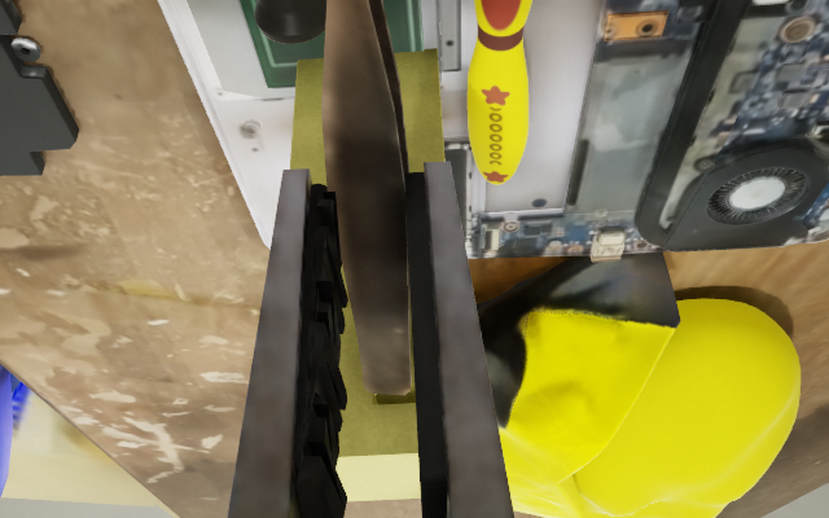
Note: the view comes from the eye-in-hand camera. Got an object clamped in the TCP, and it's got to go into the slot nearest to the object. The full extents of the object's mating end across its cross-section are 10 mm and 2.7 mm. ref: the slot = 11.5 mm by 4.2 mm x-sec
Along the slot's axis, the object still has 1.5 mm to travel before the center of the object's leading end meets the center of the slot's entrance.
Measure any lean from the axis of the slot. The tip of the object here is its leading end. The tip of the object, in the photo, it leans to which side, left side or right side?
left
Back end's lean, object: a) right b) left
a
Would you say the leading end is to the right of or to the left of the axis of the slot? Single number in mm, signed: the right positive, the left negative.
-2.0
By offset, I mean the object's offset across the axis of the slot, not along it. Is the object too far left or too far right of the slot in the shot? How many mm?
Left, 2.0 mm
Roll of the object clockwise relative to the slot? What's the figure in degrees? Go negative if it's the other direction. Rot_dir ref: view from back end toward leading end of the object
6.6
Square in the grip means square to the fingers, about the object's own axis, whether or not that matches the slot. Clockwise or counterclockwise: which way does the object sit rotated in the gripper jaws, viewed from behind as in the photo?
Clockwise
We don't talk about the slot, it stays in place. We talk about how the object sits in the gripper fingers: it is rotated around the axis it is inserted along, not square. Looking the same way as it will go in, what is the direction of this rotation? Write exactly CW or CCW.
CW
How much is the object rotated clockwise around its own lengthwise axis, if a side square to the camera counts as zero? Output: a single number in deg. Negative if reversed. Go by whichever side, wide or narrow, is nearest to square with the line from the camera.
11.0
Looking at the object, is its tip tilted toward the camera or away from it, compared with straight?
toward
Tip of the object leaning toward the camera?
Yes
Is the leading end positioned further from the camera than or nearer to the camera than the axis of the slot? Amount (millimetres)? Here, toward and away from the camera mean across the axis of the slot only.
1.0 mm further
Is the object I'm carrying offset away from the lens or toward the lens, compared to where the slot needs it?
It's offset away from the lens.
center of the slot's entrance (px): [398, 394]
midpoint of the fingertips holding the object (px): [371, 213]
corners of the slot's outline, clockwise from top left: [372, 386], [425, 383], [425, 402], [372, 405]
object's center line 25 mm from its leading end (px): [382, 326]
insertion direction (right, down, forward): [0.06, 0.52, 0.85]
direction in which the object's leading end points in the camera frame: [0.02, 0.62, 0.79]
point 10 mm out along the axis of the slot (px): [395, 376]
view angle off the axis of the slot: 21.3 degrees
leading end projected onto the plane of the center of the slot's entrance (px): [388, 392]
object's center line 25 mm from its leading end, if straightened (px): [376, 340]
